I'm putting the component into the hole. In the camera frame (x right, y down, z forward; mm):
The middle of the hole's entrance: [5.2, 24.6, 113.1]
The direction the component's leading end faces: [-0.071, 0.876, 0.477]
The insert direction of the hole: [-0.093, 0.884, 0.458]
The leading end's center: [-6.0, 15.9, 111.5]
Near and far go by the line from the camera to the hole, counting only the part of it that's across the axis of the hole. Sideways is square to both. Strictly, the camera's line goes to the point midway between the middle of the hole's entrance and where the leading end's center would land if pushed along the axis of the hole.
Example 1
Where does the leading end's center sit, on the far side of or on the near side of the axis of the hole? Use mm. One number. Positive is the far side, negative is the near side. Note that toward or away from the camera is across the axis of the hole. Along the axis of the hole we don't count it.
+1.8

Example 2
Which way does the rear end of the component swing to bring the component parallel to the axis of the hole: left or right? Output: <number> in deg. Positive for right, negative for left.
+1

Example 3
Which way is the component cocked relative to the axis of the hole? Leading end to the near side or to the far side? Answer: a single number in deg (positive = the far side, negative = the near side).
+1

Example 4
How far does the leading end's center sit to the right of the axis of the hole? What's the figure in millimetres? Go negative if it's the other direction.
-12.1
